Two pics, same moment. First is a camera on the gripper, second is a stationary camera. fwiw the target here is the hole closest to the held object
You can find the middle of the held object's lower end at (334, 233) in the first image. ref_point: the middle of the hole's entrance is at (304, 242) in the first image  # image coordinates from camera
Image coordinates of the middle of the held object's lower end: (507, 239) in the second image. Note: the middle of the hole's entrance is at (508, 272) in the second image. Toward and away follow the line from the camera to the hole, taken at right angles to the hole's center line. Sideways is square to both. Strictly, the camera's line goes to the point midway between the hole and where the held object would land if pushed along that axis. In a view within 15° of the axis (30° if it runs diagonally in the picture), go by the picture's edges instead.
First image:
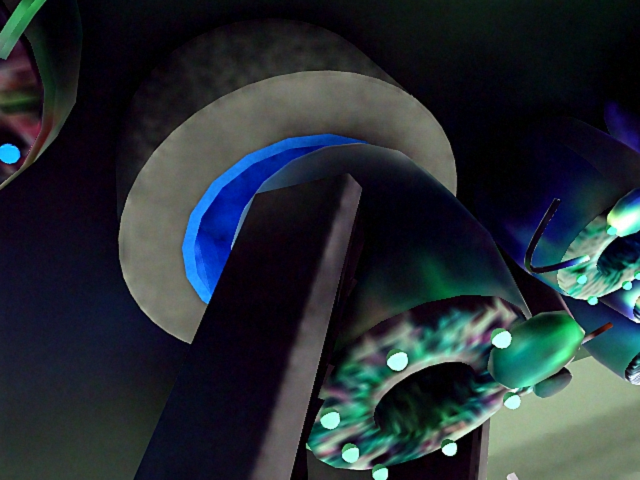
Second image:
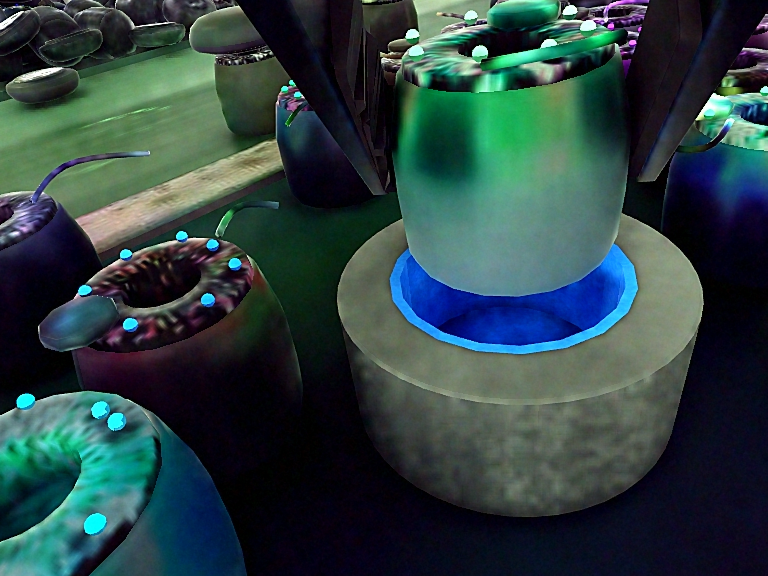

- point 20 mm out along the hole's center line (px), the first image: (331, 298)
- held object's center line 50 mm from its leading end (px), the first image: (435, 417)
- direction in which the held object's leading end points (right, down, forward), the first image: [-0.30, -0.60, 0.74]
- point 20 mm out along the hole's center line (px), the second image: (508, 199)
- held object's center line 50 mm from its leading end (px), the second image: (503, 26)
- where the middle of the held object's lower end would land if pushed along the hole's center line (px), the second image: (507, 255)
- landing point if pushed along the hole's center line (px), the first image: (328, 222)
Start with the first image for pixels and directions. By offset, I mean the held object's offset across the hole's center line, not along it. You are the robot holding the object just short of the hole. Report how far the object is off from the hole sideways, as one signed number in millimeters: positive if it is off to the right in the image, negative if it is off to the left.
+7.5 mm
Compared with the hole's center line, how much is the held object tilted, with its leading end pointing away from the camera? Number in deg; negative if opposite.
1.1
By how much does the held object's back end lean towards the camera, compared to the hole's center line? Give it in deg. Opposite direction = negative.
1.1
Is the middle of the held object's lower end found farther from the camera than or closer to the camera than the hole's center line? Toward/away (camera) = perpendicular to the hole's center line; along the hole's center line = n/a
closer
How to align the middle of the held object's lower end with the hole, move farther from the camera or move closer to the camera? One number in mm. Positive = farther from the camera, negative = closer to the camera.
2.2
